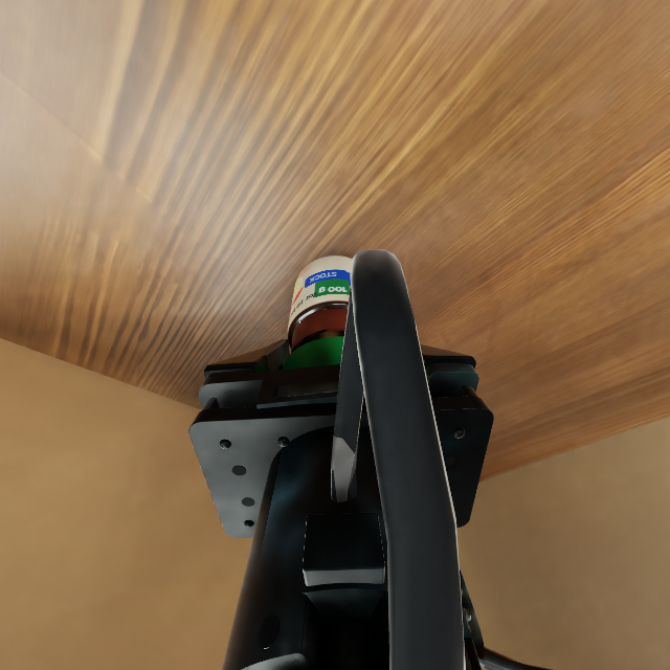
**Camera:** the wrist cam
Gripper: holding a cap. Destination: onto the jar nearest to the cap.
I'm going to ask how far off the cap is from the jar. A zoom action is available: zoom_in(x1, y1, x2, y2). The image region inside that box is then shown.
zoom_in(250, 270, 430, 450)
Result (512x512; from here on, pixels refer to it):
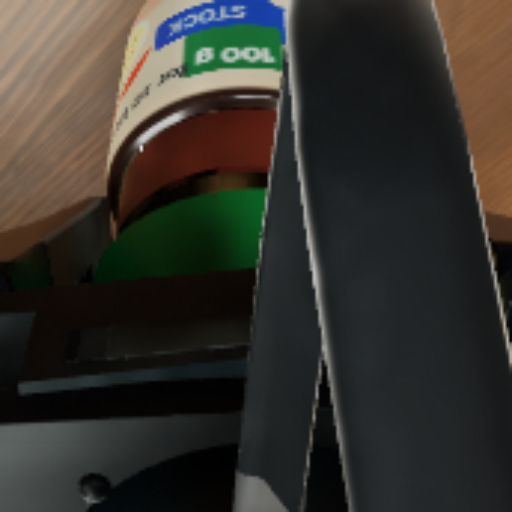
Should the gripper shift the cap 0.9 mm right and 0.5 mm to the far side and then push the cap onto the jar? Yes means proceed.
No. That move goes the wrong way. Swing the cap's back end 3° to the near side, pivoting on its leading end. Move the cap 0.9 mm left and 0.5 mm to the far side. Then guide it straight on.
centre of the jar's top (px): [246, 263]
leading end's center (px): [251, 295]
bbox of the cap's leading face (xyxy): [93, 188, 408, 377]
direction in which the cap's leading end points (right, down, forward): [-0.02, -0.72, 0.69]
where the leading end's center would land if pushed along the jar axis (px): [250, 262]
